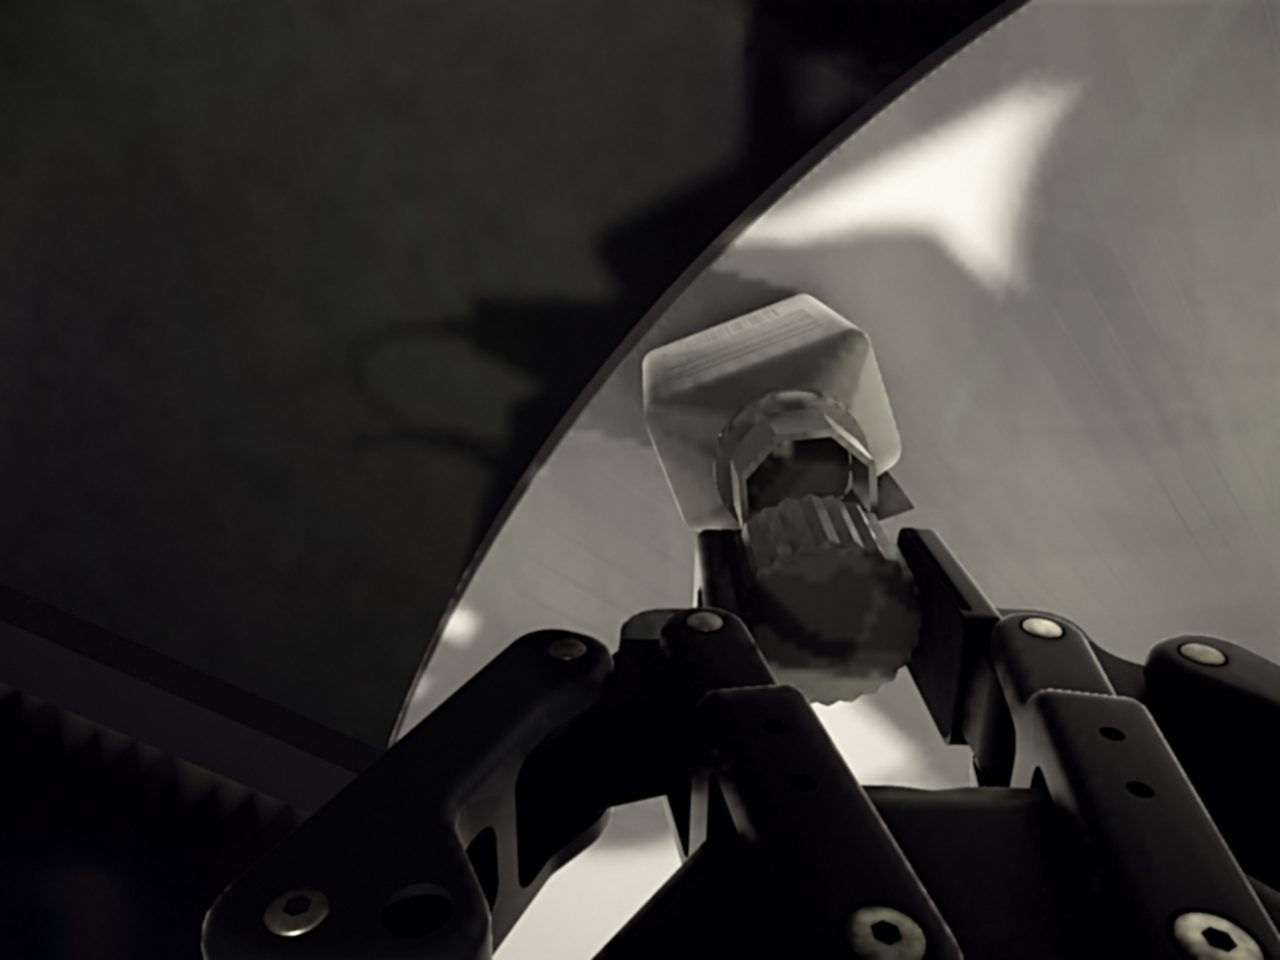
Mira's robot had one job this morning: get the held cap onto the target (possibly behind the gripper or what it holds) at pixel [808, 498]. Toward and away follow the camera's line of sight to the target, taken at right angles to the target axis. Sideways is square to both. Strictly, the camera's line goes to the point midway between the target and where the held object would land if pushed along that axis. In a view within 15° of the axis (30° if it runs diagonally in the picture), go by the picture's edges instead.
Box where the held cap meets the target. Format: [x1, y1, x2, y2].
[560, 310, 1040, 790]
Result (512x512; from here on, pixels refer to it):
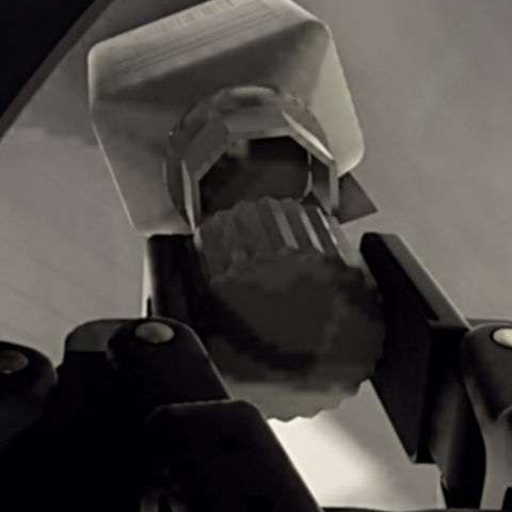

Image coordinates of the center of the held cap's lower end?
[266, 282]

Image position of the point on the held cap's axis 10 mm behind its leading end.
[276, 311]

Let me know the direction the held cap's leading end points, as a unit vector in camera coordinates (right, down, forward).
[0.00, -0.38, 0.92]

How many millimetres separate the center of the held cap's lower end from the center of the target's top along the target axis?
5.4 mm

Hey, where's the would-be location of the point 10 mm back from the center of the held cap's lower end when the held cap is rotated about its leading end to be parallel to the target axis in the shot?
[277, 307]

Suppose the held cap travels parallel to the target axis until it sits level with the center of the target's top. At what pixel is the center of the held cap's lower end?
[260, 270]

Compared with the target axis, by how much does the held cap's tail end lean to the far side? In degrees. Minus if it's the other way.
+4

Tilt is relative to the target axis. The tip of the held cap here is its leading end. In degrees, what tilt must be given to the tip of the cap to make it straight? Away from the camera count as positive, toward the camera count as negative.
+4°

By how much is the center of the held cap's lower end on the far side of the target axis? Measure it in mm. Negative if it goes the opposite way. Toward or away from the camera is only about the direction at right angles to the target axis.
+11.9

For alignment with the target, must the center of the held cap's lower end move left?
No

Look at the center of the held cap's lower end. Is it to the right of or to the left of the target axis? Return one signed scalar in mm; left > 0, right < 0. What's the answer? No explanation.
+6.0
